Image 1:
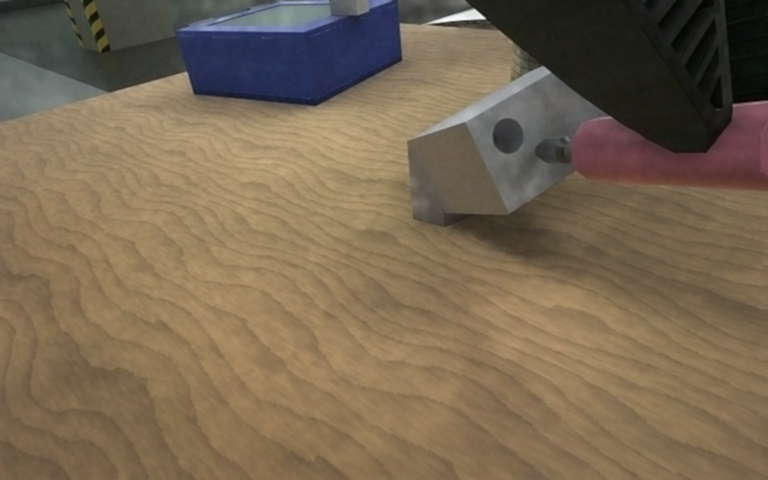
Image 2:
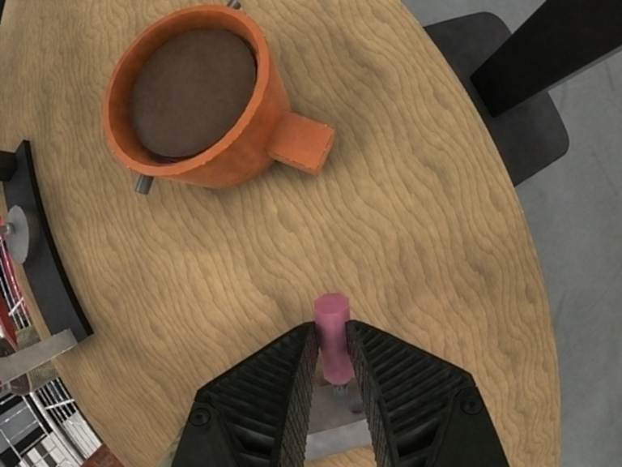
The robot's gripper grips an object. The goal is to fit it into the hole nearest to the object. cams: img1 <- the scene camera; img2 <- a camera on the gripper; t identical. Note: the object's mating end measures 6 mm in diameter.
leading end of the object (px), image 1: (539, 150)
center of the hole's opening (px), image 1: (508, 136)
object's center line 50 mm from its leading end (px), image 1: (749, 146)
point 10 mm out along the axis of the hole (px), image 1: (533, 130)
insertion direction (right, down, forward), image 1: [-0.31, -0.06, 0.95]
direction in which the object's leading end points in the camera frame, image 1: [-0.35, -0.14, 0.93]
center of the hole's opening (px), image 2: (357, 406)
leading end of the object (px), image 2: (341, 397)
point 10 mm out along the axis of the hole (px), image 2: (357, 396)
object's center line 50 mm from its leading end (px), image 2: (332, 316)
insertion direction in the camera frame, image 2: [0.12, 0.88, 0.47]
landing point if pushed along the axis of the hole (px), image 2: (341, 398)
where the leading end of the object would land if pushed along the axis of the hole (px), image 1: (537, 151)
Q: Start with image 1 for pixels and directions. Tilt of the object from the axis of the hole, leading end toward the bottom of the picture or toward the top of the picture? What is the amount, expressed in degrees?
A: up, 5.1°
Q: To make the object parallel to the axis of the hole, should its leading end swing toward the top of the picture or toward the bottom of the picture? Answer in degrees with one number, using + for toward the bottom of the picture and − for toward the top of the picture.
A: 5.1
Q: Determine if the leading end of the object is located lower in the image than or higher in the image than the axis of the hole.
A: lower
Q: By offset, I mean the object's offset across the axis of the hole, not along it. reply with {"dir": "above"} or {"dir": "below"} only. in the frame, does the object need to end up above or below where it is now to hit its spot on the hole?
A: {"dir": "above"}
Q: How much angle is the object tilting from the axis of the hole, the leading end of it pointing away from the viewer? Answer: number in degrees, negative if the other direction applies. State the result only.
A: -1.1
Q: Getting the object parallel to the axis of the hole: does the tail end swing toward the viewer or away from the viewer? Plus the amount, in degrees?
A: toward, 1.1°
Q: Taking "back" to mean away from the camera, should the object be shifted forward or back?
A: forward
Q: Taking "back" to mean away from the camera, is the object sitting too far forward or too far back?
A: too far back
